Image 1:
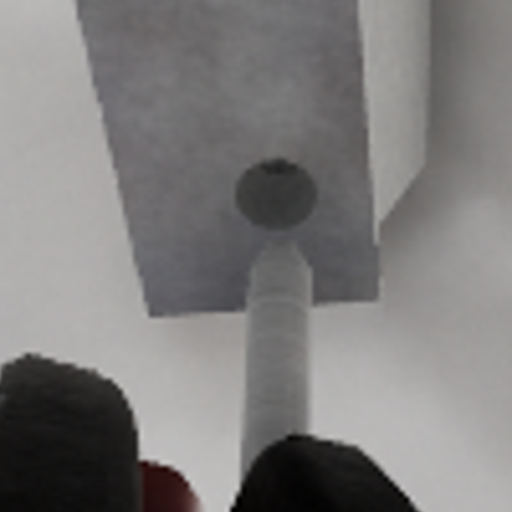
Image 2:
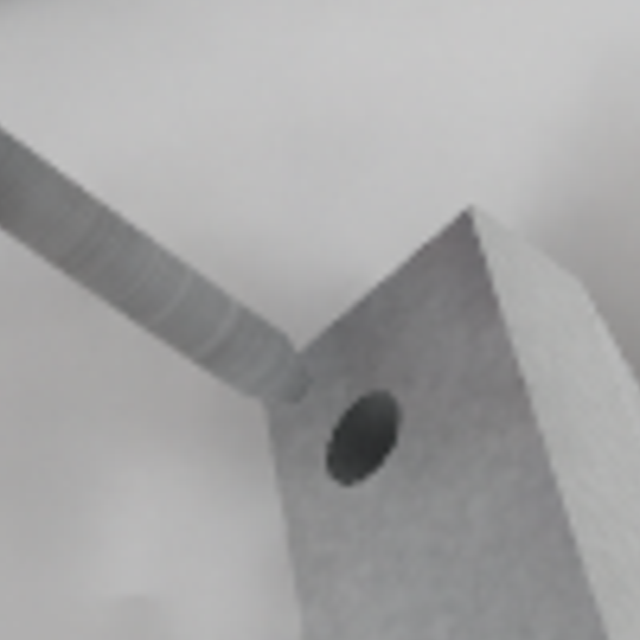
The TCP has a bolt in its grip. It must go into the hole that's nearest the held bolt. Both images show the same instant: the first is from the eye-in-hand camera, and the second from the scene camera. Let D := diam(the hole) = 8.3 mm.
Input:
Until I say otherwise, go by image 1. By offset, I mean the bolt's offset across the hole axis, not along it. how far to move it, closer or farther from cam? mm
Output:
closer, 2.0 mm
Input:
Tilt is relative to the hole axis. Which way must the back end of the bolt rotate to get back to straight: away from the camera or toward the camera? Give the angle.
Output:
Toward the camera, 5°
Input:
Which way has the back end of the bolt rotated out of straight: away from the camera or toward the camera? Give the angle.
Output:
Away from the camera, 5°
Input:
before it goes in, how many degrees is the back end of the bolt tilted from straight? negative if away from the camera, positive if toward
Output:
-5°
